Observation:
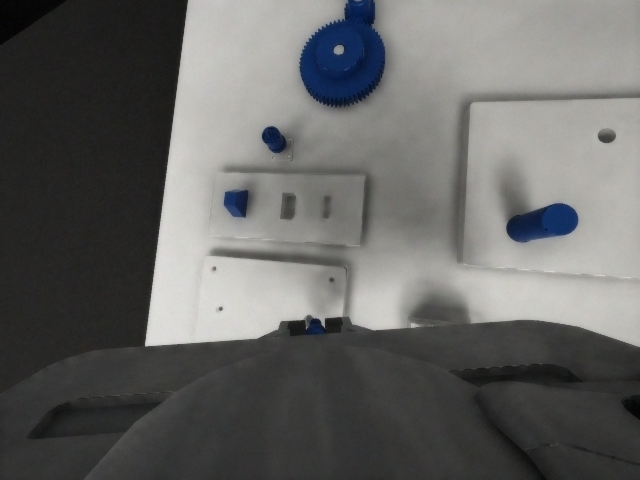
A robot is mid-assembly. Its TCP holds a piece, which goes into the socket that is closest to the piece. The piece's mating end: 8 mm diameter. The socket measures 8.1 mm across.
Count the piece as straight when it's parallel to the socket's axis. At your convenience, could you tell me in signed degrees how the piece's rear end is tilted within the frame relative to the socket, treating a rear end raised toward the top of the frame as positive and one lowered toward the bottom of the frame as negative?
-4.4°

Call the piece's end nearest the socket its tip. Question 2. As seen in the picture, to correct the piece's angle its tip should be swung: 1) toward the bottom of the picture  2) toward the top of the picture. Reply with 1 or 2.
1

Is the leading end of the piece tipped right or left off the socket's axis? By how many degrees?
Left, 12.6°

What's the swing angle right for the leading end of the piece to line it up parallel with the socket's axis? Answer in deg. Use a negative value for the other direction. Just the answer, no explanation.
12.6

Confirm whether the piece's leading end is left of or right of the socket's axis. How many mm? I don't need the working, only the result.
Right, 6.7 mm

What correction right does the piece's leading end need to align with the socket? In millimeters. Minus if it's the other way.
-6.7

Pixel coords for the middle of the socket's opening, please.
[308, 321]

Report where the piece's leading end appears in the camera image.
[315, 324]

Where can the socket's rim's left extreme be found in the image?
[303, 320]

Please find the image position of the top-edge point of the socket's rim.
[308, 315]

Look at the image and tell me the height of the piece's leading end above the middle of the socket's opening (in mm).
9.1 mm

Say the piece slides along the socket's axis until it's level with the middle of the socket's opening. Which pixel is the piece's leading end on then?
[318, 321]

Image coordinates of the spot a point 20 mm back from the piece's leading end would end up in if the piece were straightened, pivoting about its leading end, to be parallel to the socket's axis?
[308, 330]

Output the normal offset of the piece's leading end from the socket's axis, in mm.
6.7 mm
